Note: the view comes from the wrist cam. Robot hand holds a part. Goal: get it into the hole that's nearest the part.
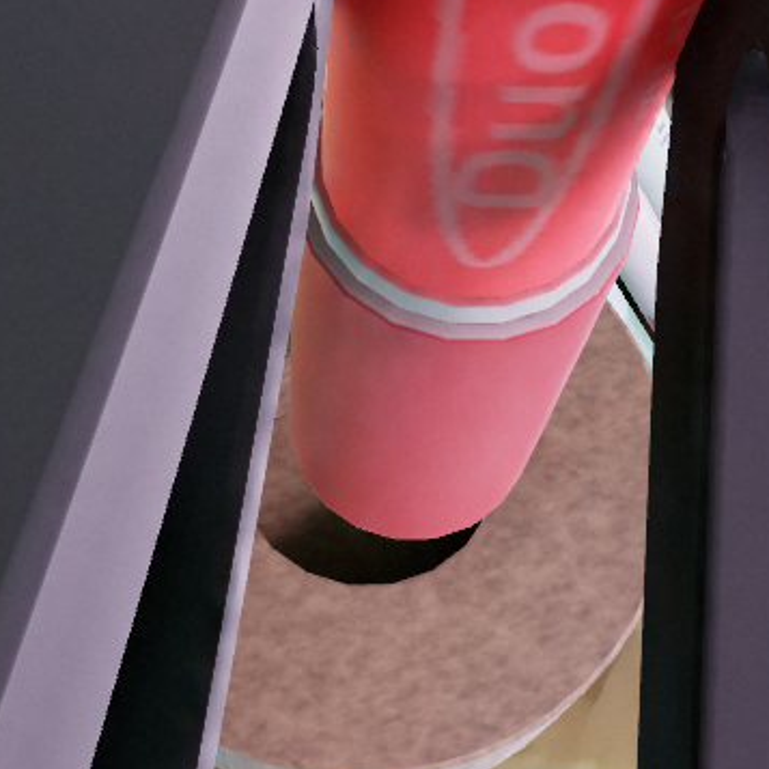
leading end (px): (410, 424)
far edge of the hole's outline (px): (392, 333)
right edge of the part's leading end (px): (528, 448)
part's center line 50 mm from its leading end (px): (481, 122)
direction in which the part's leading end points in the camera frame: [-0.08, 0.39, 0.92]

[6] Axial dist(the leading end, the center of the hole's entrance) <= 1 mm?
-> no
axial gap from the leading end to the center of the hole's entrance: 17.3 mm
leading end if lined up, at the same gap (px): (378, 389)
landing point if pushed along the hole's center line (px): (395, 485)
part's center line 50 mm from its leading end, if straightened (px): (483, 115)

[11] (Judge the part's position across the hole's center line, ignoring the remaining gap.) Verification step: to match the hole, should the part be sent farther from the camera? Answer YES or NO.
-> YES

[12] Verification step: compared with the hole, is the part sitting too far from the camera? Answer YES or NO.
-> NO

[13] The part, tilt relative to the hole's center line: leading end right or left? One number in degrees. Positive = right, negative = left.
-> 0

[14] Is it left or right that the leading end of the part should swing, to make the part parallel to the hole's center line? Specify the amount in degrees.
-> 0°
